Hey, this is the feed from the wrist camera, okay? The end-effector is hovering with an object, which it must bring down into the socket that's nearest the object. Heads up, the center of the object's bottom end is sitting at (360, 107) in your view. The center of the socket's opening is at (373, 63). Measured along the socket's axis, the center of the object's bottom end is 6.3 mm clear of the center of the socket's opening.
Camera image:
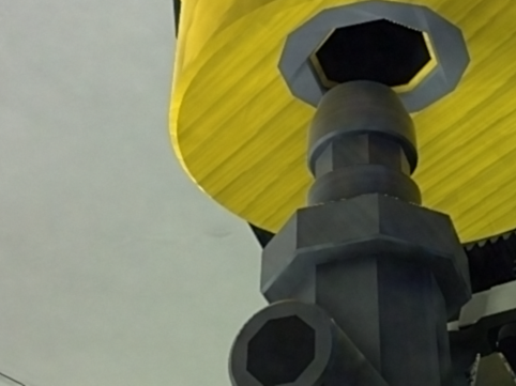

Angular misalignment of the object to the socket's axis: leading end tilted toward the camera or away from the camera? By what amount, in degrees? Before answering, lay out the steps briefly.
If it were straight, the object would be seen about 54° from end-on
It's seen about 49° from end-on
Its back end leans 54 - 49 = 5° toward the camera, so its leading end points away from the camera
Answer: away, 5°

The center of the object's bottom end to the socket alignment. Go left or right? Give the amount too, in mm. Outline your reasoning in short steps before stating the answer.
Leading end at (360, 107), socket at (373, 63)
Gap along the axis ≈ 6.3 mm
Pushed straight in, it lands at (358, 64)
Its miss has a component of 15.4 px left
Scale that way ≈ 8.51 px/mm
Offset = 15.4 / 8.51 = 1.8 mm
Answer: right, 1.8 mm
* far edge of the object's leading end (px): (362, 136)
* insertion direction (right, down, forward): [-0.05, -0.72, 0.69]
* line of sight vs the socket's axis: 51°
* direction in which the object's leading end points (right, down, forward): [-0.03, -0.67, 0.74]
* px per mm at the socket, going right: 8.5
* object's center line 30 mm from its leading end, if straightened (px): (375, 367)
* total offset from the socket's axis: 1.8 mm
